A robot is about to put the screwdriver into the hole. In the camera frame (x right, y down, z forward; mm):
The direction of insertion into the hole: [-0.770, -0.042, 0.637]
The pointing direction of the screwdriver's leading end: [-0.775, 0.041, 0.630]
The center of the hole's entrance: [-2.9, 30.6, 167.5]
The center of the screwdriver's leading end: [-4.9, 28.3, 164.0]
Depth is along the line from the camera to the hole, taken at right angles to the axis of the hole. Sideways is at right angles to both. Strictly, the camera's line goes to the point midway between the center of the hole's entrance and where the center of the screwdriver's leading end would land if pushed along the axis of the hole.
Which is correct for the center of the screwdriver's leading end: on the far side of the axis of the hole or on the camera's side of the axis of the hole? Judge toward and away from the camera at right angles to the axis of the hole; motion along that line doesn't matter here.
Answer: camera's side
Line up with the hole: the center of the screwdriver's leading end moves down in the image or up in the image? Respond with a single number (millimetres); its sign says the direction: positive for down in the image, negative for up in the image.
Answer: 1.2
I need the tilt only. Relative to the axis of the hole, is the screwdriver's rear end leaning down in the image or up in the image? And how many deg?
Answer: up, 5°
